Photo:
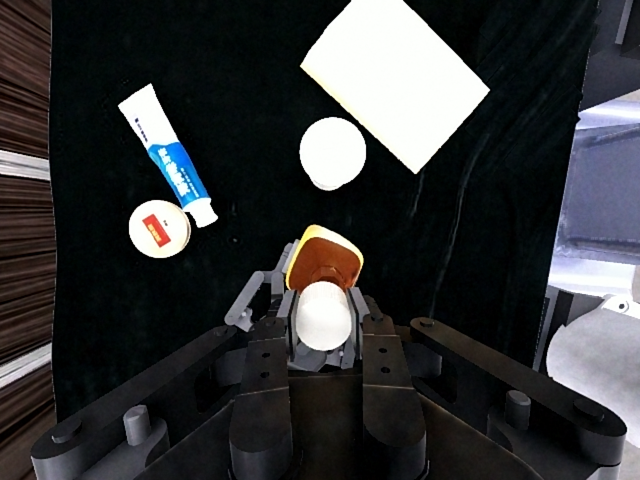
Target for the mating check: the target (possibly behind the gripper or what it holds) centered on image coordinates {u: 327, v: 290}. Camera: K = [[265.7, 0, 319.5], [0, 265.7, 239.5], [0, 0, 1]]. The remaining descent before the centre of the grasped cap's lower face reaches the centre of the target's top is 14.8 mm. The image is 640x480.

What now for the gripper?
Swing the grasped cap's tail end 4 degrees toward the viewer, pivoting on its leading end. Shift the grasped cap 4.2 mm to the right and 3.7 mm toward the viewer. Then guide it straight on.
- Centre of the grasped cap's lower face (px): (322, 304)
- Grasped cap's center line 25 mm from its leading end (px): (323, 325)
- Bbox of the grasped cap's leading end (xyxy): [298, 281, 347, 327]
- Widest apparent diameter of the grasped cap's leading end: 49 px
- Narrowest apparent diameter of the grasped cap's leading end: 46 px
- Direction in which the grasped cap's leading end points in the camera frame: [-0.01, -0.17, 0.99]
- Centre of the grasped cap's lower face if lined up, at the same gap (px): (329, 297)
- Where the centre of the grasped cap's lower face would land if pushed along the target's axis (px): (322, 296)
